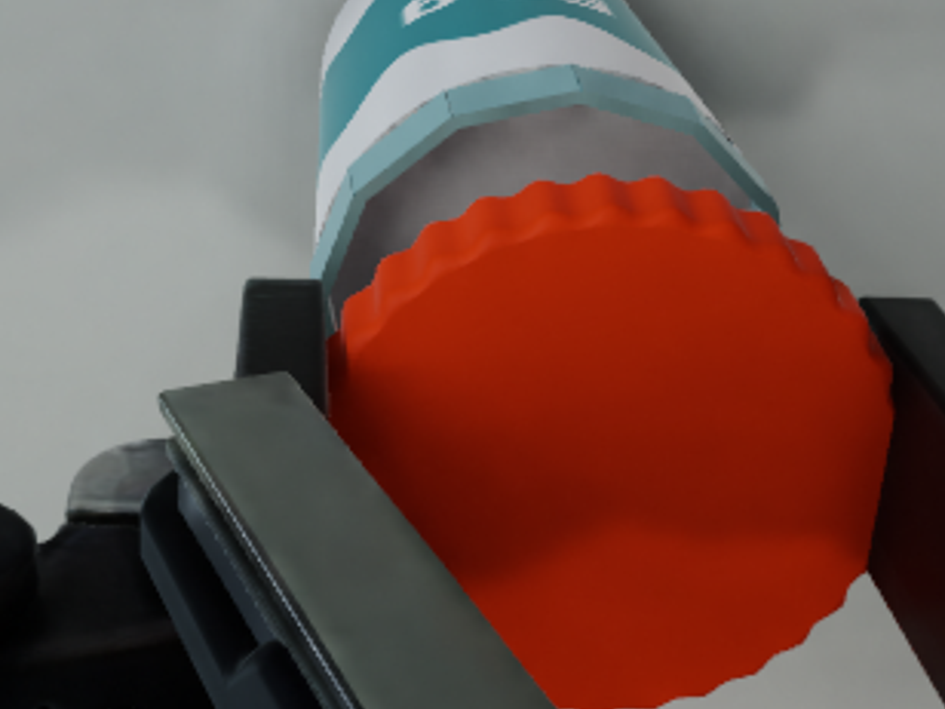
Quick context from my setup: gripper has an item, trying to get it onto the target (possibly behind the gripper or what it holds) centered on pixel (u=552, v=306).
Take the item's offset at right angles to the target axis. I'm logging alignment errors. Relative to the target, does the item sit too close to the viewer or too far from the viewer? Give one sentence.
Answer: It sits too far from the viewer.

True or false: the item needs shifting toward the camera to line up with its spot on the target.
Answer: True

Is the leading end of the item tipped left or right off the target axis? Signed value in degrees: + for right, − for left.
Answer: 1

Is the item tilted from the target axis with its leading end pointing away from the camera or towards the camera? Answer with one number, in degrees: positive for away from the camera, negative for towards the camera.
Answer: 4

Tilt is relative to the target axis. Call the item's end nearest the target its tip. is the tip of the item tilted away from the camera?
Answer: yes

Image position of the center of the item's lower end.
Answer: (589, 431)

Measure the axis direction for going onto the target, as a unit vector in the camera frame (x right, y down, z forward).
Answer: [-0.02, -0.43, 0.90]

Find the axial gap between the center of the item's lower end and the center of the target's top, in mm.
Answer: 14.1 mm

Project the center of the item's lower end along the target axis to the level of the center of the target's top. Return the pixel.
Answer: (561, 341)

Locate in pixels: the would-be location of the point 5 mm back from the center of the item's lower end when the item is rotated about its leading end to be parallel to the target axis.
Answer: (600, 466)
